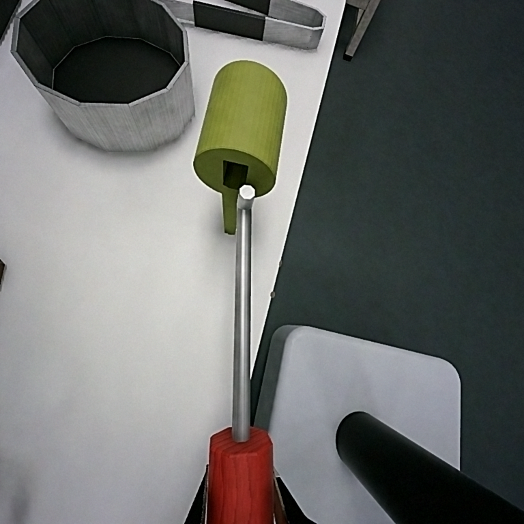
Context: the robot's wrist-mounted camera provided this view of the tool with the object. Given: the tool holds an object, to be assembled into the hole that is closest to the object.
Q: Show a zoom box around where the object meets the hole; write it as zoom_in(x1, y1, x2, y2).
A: zoom_in(140, 110, 380, 350)
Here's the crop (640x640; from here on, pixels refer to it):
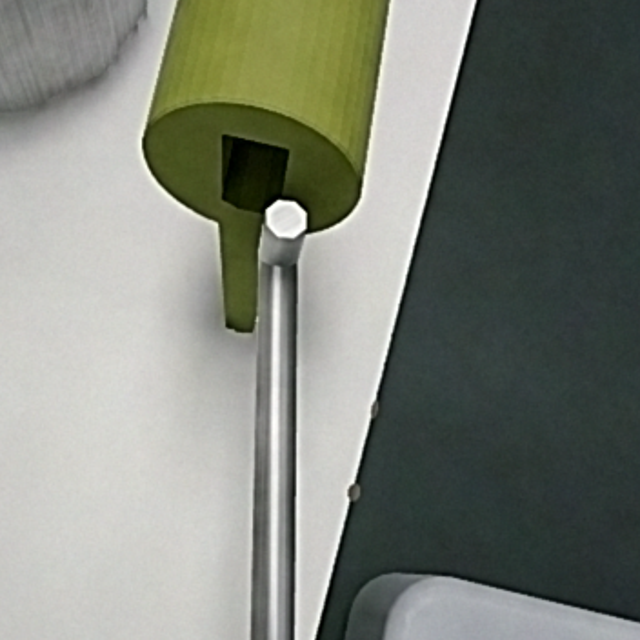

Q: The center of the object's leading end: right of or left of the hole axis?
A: right

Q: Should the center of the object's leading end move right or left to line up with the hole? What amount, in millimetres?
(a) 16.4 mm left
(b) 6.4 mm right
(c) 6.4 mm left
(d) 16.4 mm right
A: c

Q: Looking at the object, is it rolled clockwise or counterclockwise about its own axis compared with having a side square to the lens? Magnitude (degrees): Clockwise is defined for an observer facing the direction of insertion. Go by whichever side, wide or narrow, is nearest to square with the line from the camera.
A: clockwise, 5.4°

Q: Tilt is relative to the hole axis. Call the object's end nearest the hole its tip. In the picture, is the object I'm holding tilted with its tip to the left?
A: Yes

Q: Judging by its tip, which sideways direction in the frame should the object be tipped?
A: Right

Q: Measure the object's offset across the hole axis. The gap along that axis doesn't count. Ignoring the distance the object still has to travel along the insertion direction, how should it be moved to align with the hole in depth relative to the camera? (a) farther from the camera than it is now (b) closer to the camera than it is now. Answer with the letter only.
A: b
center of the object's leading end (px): (281, 225)
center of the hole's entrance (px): (252, 179)
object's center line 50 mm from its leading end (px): (277, 508)
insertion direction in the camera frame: [0.14, -0.96, 0.26]
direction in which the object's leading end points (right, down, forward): [0.00, -0.97, 0.24]
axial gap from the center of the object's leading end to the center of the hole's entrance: 5.7 mm
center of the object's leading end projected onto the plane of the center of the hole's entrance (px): (286, 197)
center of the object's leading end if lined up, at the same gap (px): (247, 208)
